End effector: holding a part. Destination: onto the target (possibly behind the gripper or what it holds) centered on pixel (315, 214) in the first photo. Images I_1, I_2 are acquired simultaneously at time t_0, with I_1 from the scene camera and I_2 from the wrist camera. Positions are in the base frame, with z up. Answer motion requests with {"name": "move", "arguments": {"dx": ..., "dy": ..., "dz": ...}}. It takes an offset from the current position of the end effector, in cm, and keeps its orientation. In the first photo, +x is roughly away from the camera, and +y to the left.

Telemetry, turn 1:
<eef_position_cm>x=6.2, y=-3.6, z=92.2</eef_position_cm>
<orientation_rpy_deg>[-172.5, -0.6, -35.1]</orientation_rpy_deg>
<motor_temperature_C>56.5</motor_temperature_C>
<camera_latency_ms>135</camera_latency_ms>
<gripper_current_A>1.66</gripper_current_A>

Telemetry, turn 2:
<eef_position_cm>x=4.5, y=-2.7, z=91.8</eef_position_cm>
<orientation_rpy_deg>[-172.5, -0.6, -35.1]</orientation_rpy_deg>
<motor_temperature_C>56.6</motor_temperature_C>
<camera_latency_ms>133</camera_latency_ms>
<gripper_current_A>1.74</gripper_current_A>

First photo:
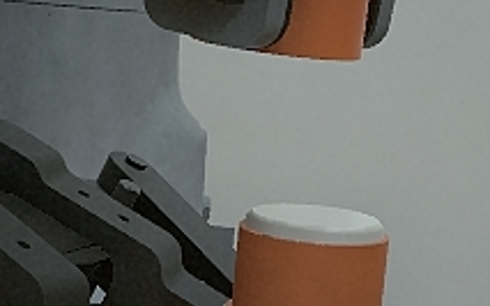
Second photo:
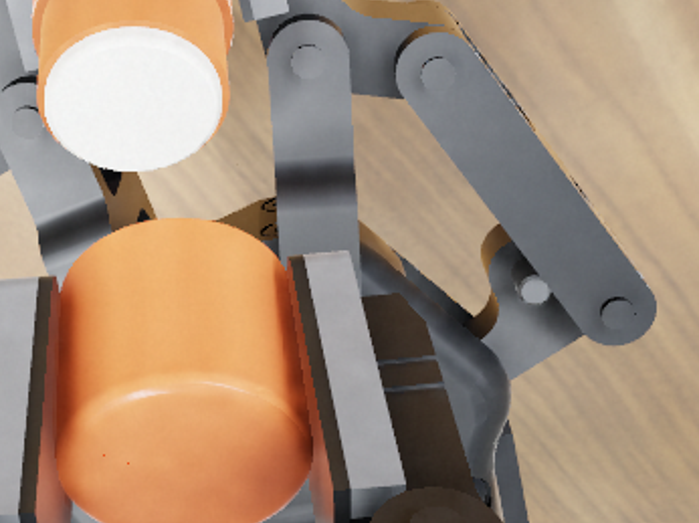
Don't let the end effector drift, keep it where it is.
{"name": "move", "arguments": {"dx": 0.0, "dy": 0.0, "dz": 0.0}}
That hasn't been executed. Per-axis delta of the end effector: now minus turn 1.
x=-1.7, y=0.9, z=-0.4
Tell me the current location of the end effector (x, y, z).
x=4.5, y=-2.7, z=91.8
